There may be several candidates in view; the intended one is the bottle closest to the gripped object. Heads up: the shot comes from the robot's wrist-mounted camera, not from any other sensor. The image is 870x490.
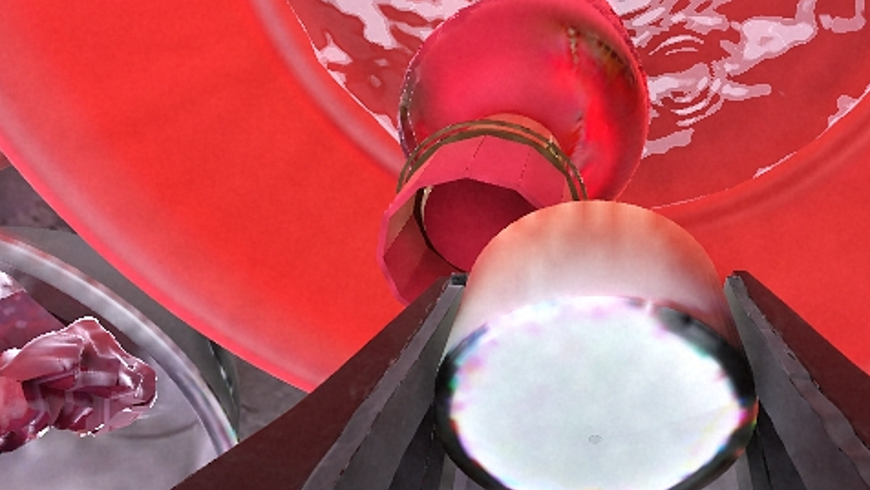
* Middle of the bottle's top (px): x=473, y=260
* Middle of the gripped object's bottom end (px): x=593, y=304
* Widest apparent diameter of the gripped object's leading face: 254 px
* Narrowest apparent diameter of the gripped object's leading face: 194 px
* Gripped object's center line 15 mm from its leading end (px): x=593, y=377
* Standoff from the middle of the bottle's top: 12.5 mm
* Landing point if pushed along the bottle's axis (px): x=595, y=261
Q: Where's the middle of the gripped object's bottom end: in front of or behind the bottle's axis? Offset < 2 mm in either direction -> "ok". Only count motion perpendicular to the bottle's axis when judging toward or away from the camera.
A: In front
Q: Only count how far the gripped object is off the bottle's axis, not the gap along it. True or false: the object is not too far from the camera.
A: True
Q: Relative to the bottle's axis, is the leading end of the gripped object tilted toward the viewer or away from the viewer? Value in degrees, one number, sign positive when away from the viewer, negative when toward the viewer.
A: -4
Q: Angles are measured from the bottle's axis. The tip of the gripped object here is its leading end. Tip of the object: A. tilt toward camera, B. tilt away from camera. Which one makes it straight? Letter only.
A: B
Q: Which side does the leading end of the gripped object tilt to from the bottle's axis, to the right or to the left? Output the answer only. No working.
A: Left
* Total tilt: 5°
